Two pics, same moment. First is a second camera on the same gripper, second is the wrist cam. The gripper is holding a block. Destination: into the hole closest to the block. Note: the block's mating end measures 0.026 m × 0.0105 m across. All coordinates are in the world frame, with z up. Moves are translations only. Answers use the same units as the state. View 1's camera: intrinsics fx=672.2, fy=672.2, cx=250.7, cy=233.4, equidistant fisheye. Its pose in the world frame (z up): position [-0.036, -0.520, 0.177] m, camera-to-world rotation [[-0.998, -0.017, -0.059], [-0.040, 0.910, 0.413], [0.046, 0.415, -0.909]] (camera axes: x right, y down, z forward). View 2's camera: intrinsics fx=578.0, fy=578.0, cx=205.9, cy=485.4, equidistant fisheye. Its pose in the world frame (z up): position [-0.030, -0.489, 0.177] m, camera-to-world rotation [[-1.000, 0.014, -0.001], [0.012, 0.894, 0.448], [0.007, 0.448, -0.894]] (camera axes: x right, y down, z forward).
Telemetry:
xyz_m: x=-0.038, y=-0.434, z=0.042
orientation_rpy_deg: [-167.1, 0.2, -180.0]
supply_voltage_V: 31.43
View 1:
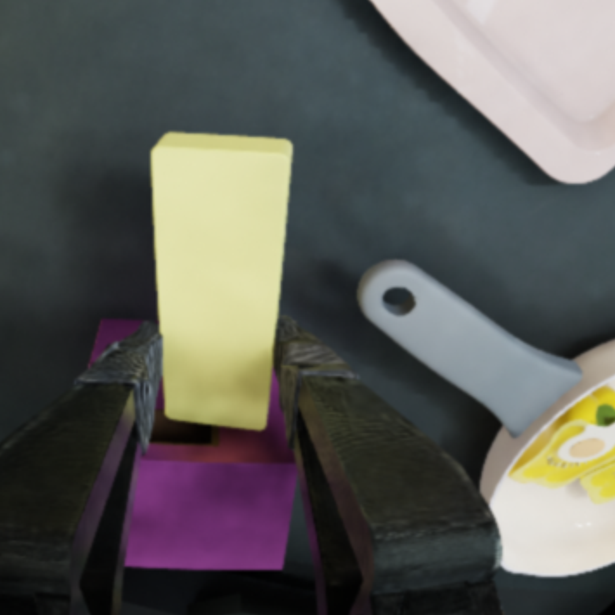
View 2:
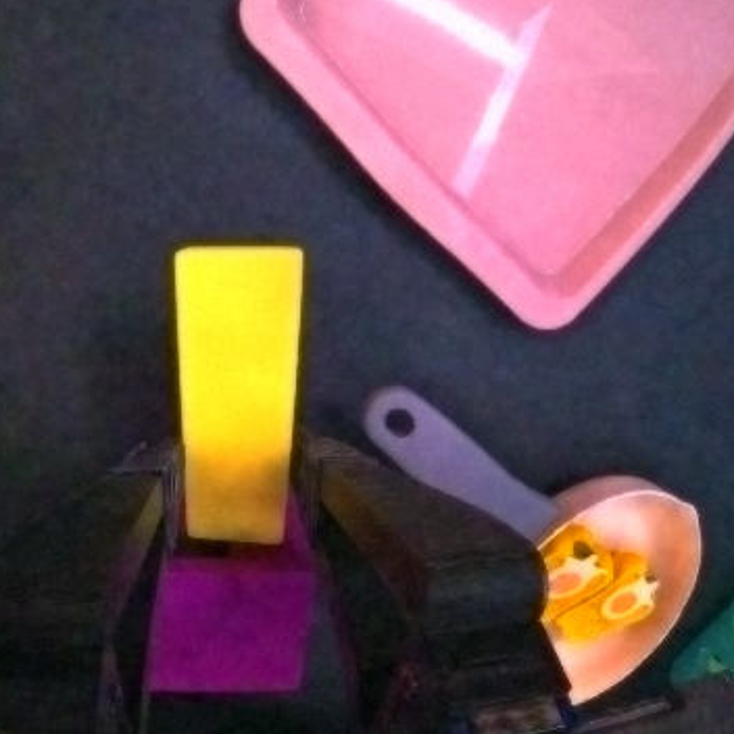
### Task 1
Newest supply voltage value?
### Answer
31.43 V
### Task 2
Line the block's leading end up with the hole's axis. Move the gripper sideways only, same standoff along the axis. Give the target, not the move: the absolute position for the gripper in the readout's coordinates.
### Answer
x=-0.023, y=-0.434, z=0.046
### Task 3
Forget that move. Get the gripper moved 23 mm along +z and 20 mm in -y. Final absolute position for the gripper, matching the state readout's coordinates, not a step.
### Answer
x=-0.038, y=-0.454, z=0.065
